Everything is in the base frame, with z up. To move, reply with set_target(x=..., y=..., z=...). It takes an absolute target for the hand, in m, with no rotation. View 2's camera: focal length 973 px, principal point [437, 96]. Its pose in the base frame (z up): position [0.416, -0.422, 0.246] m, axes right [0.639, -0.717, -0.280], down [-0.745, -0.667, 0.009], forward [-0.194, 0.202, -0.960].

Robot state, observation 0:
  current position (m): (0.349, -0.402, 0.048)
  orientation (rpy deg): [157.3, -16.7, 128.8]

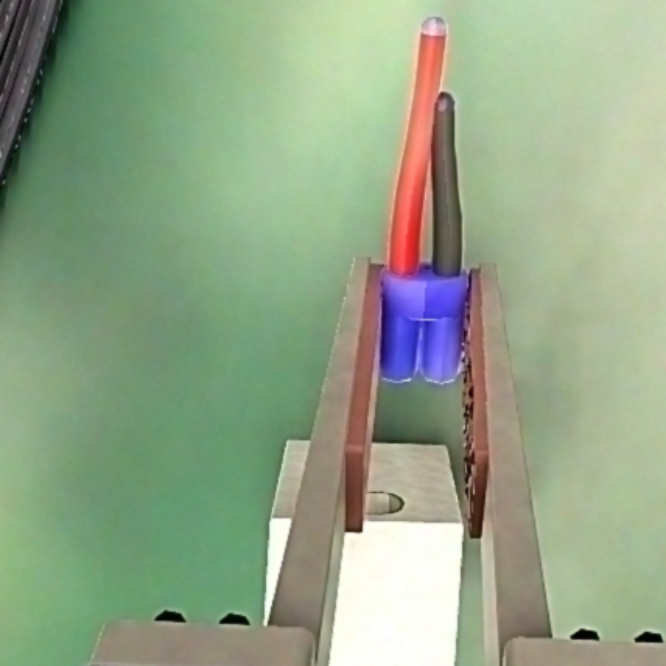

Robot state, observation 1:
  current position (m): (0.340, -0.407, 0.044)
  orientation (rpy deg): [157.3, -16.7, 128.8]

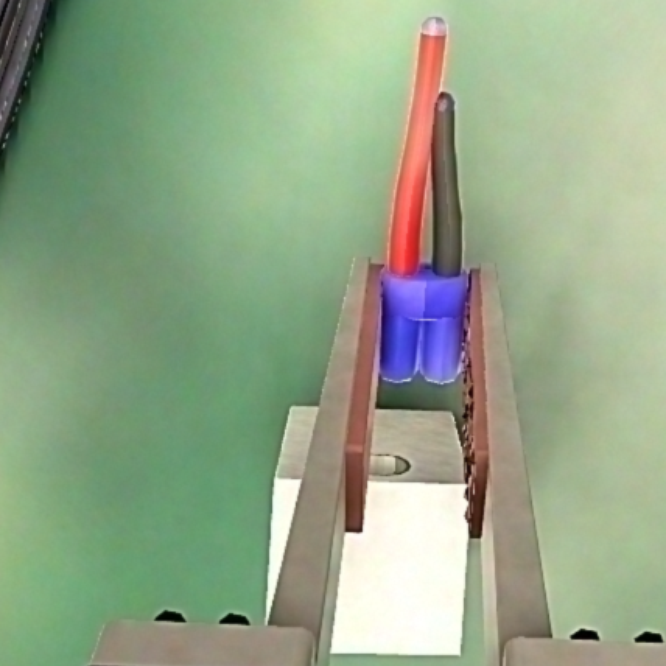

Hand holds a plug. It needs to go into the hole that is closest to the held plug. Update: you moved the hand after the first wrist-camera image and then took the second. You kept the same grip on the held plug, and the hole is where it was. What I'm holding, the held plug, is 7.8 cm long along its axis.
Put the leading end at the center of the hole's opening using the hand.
set_target(x=0.313, y=-0.412, z=0.039)
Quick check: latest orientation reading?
[157.3, -16.7, 128.8]
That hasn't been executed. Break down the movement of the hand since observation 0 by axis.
(-0.009, -0.005, -0.004)
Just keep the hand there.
set_target(x=0.340, y=-0.407, z=0.044)
